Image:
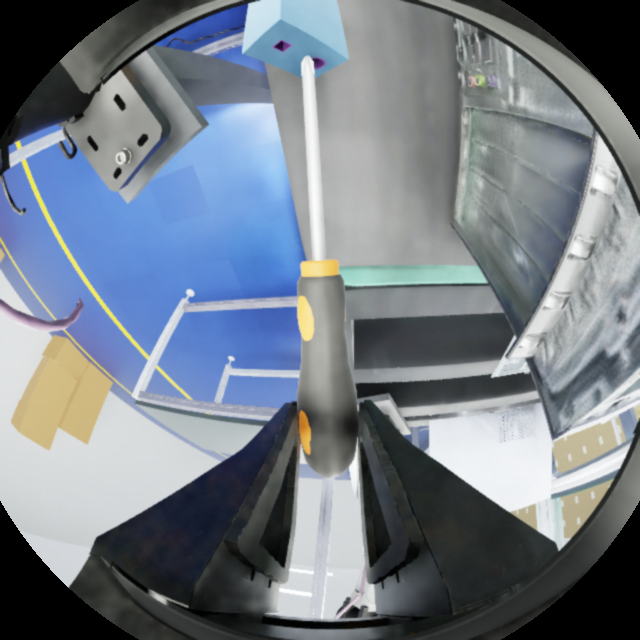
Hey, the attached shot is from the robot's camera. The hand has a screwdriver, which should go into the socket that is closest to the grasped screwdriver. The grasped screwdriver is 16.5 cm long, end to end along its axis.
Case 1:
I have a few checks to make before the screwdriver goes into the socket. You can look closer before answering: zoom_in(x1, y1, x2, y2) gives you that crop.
zoom_in(270, 0, 370, 100)
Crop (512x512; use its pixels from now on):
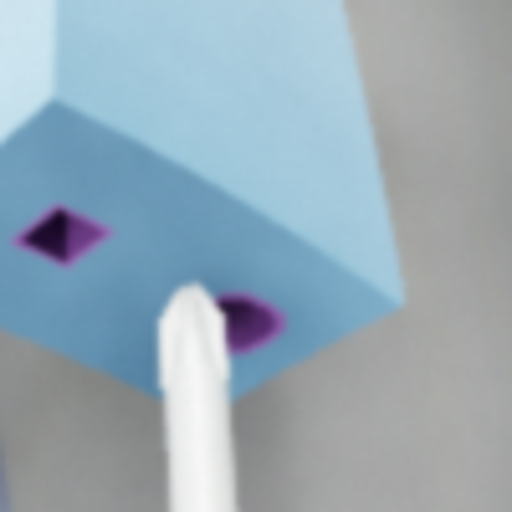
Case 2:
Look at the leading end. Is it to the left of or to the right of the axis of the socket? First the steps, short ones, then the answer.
Leading end at (190, 290), socket at (234, 324)
Gap along the axis ≈ 0.2 mm
Pushed straight in, it lands at (190, 288)
Its miss has a component of 40.9 px left
Scale that way ≈ 13.89 px/mm
Offset = 40.9 / 13.89 = 2.9 mm
So: left
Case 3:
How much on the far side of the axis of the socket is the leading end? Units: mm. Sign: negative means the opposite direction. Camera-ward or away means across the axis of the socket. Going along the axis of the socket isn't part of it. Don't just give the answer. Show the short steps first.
Leading end at (190, 290), socket at (234, 324)
Gap along the axis ≈ 0.2 mm
Pushed straight in, it lands at (190, 288)
Its miss has a component of 38.6 px to the near side
Scale that way ≈ 8.27 px/mm
Offset = 38.6 / 8.27 = 4.7 mm
So: -4.7
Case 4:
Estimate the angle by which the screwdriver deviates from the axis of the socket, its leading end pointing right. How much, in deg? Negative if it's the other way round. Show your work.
Leading end at (190, 290)
20 mm back along its center line: (201, 478)
If it were straight, that would be at (204, 475)
The difference has a component of 2.6 px left
At about 15.35 px/mm, that's 2.6 / 15.35 = 0.2 mm
Its back end leans asin(0.2 / 20) = 1° that way, so its leading end points right
So: 1
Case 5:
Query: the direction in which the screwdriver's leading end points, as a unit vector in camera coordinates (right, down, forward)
[-0.06, -0.97, -0.25]
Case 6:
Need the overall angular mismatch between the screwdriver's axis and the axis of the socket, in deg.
1 degree
